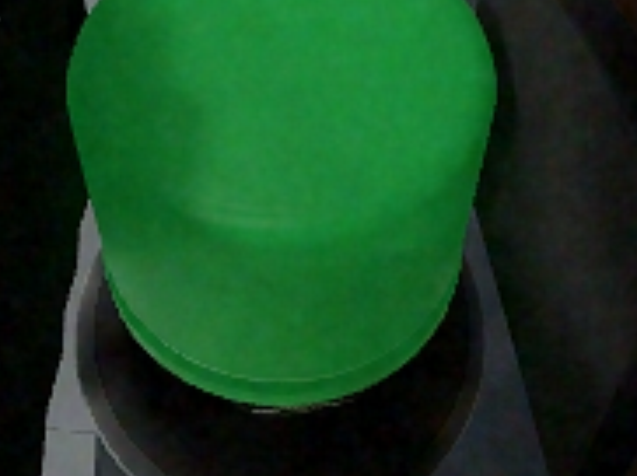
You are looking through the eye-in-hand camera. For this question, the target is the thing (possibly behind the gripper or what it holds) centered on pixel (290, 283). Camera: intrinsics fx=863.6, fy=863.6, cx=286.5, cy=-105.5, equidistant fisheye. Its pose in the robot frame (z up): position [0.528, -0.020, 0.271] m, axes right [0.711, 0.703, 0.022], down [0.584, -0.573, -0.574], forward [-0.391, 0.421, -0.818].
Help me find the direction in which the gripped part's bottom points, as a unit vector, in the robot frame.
[0.25, -0.22, -0.94]
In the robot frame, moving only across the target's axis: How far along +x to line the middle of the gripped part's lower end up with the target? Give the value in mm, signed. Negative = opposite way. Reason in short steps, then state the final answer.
Move right ≈ 0.8 mm, along [0.71, 0.70, 0.00]
Move down in the image ≈ 2.3 mm, along [0.70, -0.71, 0.00]
x: 0.8 × 0.71 + 2.3 × 0.7 = 2.2 mm
Answer: 2.2
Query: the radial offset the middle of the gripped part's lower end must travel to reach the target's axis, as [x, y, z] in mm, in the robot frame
[2.2, -1.1, 0.0]
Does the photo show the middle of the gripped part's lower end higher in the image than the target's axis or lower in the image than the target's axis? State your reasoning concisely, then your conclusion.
Bottom at [282, 245], target at [290, 283]
Gap along the axis ≈ 6.7 mm
Pushed straight on, it lands at [281, 260]
Its miss has a component of 23.7 px up in the image
Scale that way ≈ 10.28 px/mm
Offset = 23.7 / 10.28 = 2.3 mm
Answer: Higher
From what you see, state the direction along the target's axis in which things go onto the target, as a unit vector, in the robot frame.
[0.00, 0.00, -1.00]
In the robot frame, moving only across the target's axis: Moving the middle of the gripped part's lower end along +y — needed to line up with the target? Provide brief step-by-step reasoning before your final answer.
Move right ≈ 0.8 mm, along [0.71, 0.70, 0.00]
Move down in the image ≈ 2.3 mm, along [0.70, -0.71, 0.00]
y: 0.8 × 0.7 + 2.3 × -0.71 = -1.1 mm
Answer: No
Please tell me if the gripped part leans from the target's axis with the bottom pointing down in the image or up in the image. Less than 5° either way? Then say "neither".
Down
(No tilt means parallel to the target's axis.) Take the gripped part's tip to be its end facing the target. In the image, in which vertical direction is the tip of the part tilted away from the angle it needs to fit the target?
Down
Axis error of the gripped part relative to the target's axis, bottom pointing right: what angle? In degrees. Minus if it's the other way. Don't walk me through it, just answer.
1
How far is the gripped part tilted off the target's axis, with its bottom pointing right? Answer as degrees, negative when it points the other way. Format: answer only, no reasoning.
1
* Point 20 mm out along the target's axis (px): [297, 239]
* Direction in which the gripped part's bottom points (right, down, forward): [0.00, 0.81, 0.59]
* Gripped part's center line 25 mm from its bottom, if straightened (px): [290, 160]
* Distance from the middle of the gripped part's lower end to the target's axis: 2.4 mm
